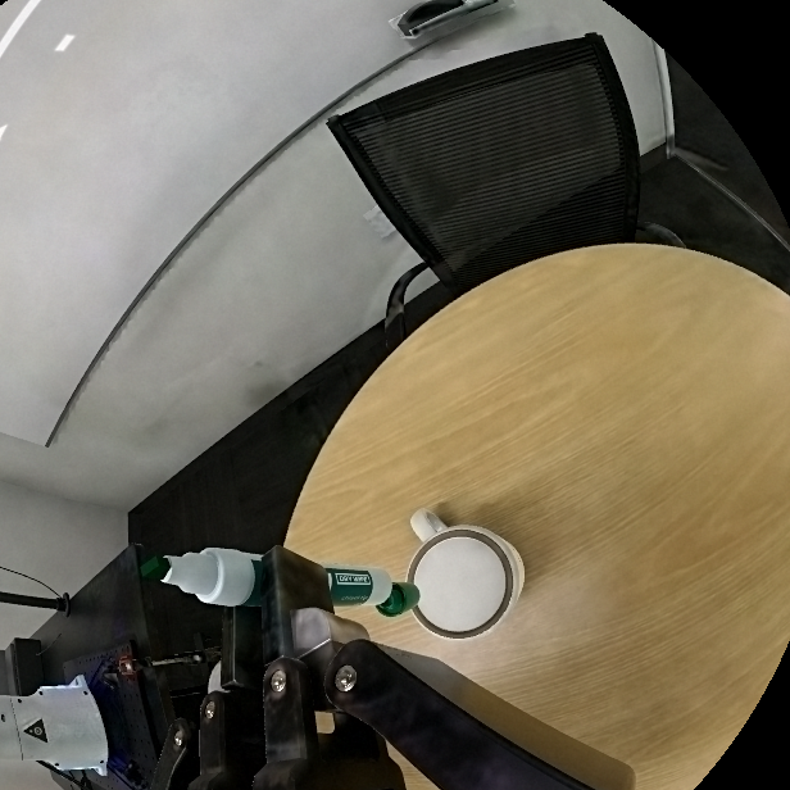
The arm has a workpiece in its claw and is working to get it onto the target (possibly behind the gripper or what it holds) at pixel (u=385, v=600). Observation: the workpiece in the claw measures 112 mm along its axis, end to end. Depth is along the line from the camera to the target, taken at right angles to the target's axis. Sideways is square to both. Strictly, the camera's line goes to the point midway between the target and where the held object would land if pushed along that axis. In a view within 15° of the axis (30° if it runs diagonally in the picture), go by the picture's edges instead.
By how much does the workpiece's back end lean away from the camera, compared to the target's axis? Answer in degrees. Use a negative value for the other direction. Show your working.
Leading end at [375, 585]
50 mm back along its center line: [306, 584]
If it were straight, that would be at [308, 592]
The difference has a component of 1.8 px away from the camera
At about 2.18 px/mm, that's 1.8 / 2.18 = 0.8 mm
Its back end leans asin(0.8 / 50) = 1° that way, so its leading end points toward the camera
So: 1
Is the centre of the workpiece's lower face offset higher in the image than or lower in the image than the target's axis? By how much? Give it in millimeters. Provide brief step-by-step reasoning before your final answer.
Leading end at [375, 585], target at [385, 600]
Gap along the axis ≈ 13.9 mm
Pushed straight on, it lands at [388, 584]
Its miss has a component of 15.7 px up in the image
Scale that way ≈ 1.93 px/mm
Offset = 15.7 / 1.93 = 8.1 mm
So: Higher, 8.1 mm
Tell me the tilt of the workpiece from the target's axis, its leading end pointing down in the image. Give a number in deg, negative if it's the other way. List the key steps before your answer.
Leading end at [375, 585]
50 mm back along its center line: [306, 584]
If it were straight, that would be at [308, 592]
The difference has a component of 8.9 px up in the image
At about 2.7 px/mm, that's 8.9 / 2.7 = 3.3 mm
Its back end leans asin(3.3 / 50) = 4° that way, so its leading end points down in the image
So: 4
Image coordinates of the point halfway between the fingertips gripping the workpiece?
[273, 578]
